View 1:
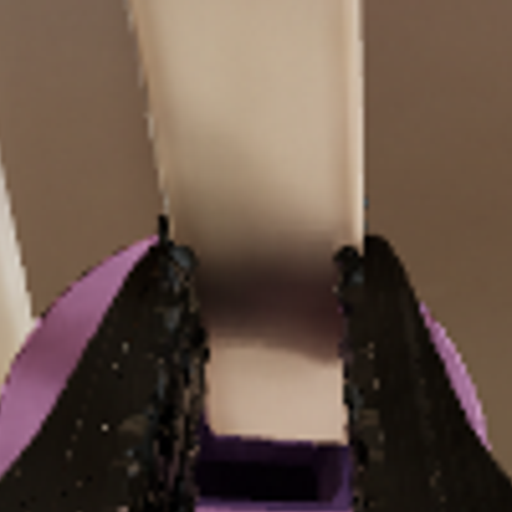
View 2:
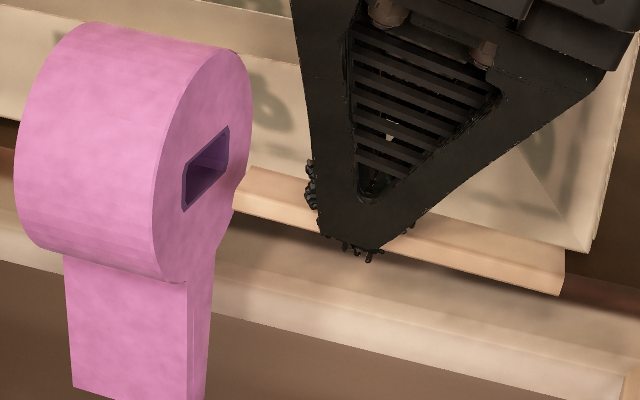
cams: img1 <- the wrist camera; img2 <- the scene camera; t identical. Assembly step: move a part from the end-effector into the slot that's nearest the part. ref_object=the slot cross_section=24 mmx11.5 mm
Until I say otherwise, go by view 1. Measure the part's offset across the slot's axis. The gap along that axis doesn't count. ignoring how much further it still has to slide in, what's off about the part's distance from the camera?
it's too far
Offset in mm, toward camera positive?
-1.5 mm
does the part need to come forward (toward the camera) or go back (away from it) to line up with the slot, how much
forward, 1.5 mm
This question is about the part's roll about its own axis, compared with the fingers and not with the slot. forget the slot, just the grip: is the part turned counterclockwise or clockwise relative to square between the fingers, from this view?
clockwise
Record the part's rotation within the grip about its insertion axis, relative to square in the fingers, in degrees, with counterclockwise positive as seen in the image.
-6°
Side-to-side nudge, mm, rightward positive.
-4.0 mm
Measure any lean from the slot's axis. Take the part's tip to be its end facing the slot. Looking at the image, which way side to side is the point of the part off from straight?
Right
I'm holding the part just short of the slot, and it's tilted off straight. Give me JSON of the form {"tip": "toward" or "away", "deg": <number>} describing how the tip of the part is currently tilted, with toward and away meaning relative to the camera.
{"tip": "toward", "deg": 4}
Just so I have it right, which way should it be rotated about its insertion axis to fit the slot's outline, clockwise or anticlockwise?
Anticlockwise
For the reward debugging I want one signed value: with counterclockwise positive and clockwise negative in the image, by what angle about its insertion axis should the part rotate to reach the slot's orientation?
5°
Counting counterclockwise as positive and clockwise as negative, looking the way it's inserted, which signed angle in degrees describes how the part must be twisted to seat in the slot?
5°
